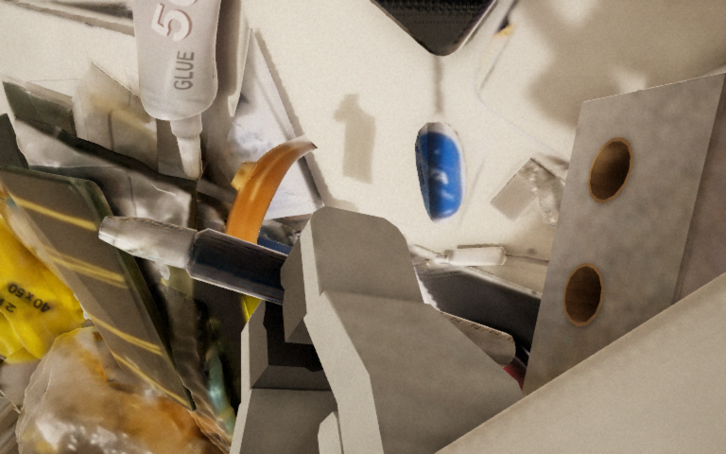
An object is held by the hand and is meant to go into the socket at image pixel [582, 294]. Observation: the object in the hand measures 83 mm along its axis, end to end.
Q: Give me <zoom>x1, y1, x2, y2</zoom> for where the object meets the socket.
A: <zoom>410, 174, 690, 454</zoom>
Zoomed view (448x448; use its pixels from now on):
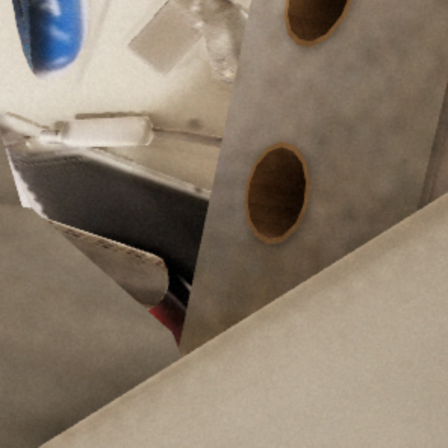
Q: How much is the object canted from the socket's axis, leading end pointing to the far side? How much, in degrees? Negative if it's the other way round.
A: +10
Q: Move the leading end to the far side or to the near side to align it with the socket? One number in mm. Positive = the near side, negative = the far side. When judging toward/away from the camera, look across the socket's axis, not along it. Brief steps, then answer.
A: Leading end at (155, 284), socket at (275, 192)
Gap along the axis ≈ 14.3 mm
Pushed straight in, it lands at (251, 296)
Its miss has a component of 16.9 px to the far side
Scale that way ≈ 4.38 px/mm
Offset = 16.9 / 4.38 = 3.9 mm
Answer: +3.9
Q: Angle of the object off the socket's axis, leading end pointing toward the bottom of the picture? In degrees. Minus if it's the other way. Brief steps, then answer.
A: Leading end at (155, 284)
10 mm back along its center line: (93, 265)
If it were straight, that would be at (85, 276)
The difference has a component of 12.7 px toward the top of the picture
At about 7.72 px/mm, that's 12.7 / 7.72 = 1.6 mm
Its tail end leans asin(1.6 / 10) = 9° that way, so its leading end points toward the bottom of the picture
Answer: +9
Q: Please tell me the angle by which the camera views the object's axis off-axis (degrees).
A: 53
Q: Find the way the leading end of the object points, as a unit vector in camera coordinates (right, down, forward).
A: [0.90, 0.33, 0.30]
